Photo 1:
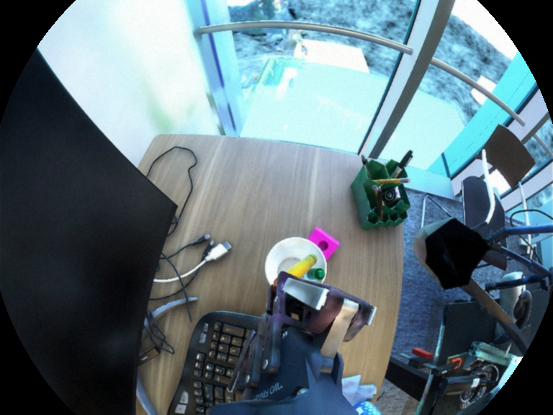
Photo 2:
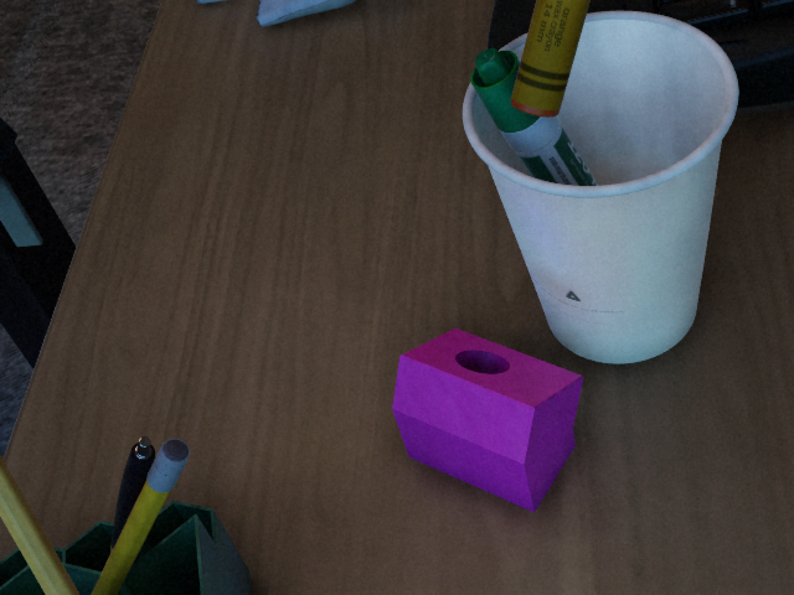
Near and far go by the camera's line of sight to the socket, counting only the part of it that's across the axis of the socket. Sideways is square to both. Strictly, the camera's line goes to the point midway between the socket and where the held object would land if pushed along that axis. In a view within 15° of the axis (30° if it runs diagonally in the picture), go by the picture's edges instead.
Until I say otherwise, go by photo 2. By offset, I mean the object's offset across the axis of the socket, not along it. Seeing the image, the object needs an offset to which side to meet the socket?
The left

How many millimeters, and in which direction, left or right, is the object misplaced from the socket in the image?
2.4 mm, right

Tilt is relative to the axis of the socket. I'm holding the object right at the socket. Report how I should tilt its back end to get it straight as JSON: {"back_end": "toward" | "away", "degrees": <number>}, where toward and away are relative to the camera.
{"back_end": "away", "degrees": 3.1}

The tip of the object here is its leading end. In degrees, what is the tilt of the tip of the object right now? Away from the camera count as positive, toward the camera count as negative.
+3.1°

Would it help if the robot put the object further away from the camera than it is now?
Yes

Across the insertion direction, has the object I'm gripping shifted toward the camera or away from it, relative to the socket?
It has shifted toward the camera.

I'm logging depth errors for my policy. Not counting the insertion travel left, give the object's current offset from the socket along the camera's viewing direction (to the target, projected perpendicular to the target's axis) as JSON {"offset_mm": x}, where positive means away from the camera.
{"offset_mm": -4.2}

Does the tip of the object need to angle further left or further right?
Further right
